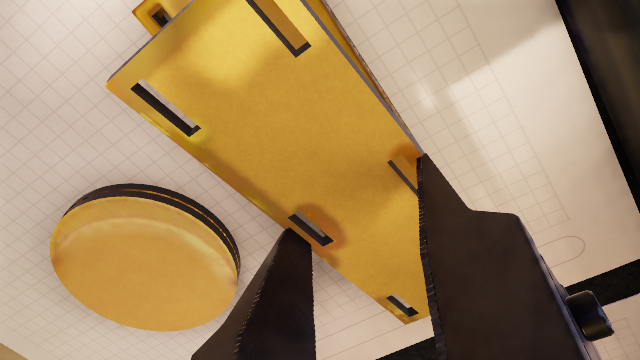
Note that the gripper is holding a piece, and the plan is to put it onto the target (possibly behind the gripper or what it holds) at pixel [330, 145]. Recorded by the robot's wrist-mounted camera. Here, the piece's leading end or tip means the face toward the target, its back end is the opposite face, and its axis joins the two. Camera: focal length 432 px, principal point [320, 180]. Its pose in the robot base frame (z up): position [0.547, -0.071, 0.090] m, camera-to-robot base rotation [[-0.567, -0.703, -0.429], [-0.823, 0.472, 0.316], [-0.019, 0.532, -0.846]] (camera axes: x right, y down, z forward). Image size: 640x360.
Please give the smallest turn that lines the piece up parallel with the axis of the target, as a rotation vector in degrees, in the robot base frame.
[4, 9, 0]
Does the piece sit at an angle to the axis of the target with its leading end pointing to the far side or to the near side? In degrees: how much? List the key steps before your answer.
If it were straight, the piece would be seen about 34° from end-on
It's seen about 45° from end-on
Its back end leans 45 - 34 = 11° to the far side, so its leading end points to the near side
So: Near side, 11°
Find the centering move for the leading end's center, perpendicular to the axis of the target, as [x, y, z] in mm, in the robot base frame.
[6.6, 2.7, 0.0]
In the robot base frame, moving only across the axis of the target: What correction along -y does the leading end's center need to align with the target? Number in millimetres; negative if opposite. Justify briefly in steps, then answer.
Move right ≈ -5.6 mm, along [-0.51, -0.86, 0.00]
Move to the far side ≈ -4.3 mm, along [-0.86, 0.51, 0.00]
y: -5.6 × -0.86 + -4.3 × 0.51 = 2.6 mm
So: -2.6
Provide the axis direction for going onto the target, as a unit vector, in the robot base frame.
[0.00, 0.00, -1.00]
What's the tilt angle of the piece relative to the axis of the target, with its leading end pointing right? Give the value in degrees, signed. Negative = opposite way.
-1
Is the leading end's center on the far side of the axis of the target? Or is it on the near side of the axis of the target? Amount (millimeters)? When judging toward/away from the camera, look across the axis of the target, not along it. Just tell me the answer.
Far side, 4.3 mm
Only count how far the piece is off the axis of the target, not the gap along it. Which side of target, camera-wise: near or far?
Far.
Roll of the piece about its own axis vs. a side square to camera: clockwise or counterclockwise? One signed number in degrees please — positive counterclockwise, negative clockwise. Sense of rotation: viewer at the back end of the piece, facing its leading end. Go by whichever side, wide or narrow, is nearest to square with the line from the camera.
30
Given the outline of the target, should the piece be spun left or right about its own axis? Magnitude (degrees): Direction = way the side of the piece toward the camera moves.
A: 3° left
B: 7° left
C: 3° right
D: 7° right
C
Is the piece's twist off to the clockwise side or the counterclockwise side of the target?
counterclockwise
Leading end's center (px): [357, 195]
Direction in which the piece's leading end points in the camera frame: [-0.02, -0.67, 0.74]
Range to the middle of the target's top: 10.9 cm
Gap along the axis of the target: 16.3 mm
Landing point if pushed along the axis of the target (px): [353, 159]
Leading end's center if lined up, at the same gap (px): [331, 180]
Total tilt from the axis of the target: 10°
